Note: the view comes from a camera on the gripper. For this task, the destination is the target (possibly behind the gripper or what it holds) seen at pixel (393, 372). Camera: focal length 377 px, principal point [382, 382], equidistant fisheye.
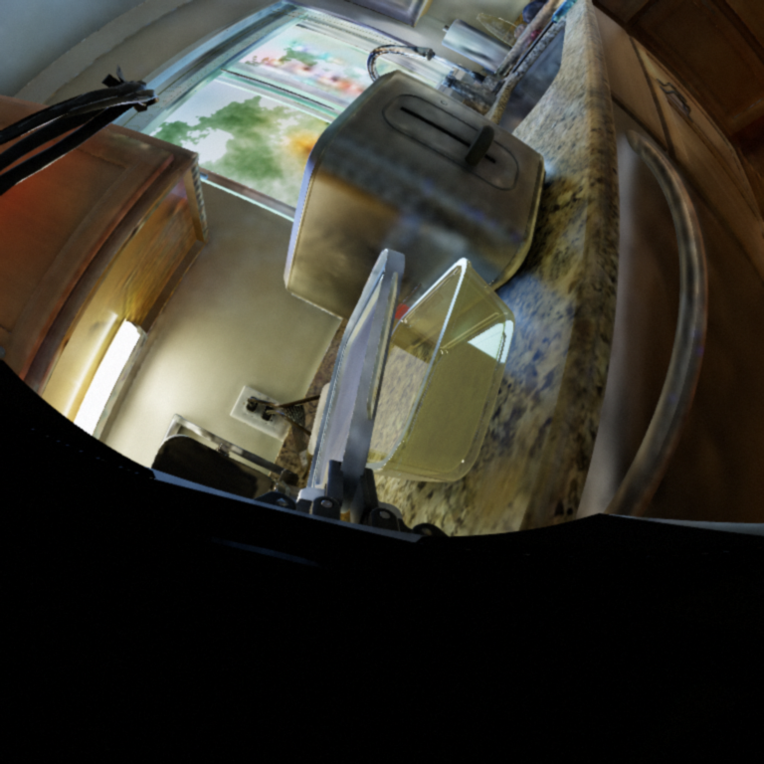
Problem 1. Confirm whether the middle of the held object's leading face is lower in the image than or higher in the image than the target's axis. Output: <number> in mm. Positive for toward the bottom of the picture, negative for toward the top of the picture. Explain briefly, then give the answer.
Leading end at [353, 395], target at [393, 372]
Gap along the axis ≈ 22.1 mm
Pushed straight on, it lands at [379, 407]
Its miss has a component of 38.3 px toward the bottom of the picture
Scale that way ≈ 1.29 px/mm
Offset = 38.3 / 1.29 = 29.7 mm
=> 29.7

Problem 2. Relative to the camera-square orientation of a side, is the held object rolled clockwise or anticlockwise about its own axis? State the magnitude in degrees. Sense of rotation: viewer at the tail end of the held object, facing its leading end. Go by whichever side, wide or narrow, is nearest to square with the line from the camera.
17° anticlockwise

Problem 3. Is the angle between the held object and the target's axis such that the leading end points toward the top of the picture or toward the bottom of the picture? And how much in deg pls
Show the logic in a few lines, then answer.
Leading end at [353, 395]
20 mm back along its center line: [327, 388]
If it were straight, that would be at [329, 383]
The difference has a component of 5.1 px toward the bottom of the picture
At about 1.34 px/mm, that's 5.1 / 1.34 = 3.8 mm
Its tail end leans asin(3.8 / 20) = 11° that way, so its leading end points toward the top of the picture
=> 11° up

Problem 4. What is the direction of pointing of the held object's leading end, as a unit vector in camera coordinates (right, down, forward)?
[0.94, 0.26, 0.21]

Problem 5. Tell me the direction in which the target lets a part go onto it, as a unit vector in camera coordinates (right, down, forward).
[0.88, 0.44, 0.20]

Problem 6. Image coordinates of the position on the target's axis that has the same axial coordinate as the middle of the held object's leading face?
[368, 359]

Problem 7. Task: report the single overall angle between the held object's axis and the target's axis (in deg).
11
